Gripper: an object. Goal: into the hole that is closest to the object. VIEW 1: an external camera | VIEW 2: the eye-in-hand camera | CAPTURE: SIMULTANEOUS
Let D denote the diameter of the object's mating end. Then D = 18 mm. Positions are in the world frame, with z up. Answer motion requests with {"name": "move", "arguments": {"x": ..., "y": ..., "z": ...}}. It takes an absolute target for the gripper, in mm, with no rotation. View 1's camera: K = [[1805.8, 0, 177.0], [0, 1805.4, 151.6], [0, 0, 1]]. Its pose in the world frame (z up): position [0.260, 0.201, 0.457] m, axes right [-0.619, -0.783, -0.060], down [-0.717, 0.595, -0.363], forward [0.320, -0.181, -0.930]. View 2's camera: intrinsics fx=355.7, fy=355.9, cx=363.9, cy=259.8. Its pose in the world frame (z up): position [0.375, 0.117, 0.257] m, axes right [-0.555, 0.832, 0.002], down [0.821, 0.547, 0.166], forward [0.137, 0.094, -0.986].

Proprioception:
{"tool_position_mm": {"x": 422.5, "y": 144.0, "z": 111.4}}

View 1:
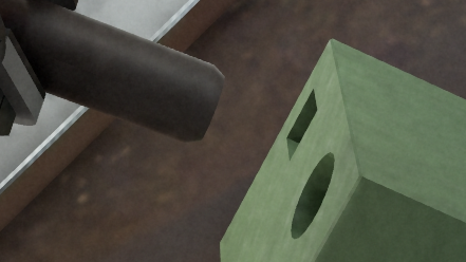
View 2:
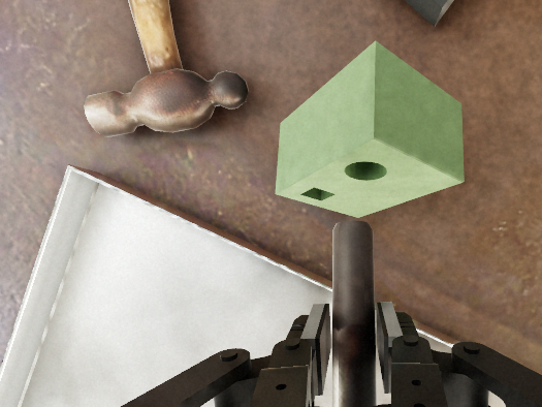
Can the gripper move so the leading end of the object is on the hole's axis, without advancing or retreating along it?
{"name": "move", "arguments": {"x": 422.8, "y": 150.4, "z": 101.7}}
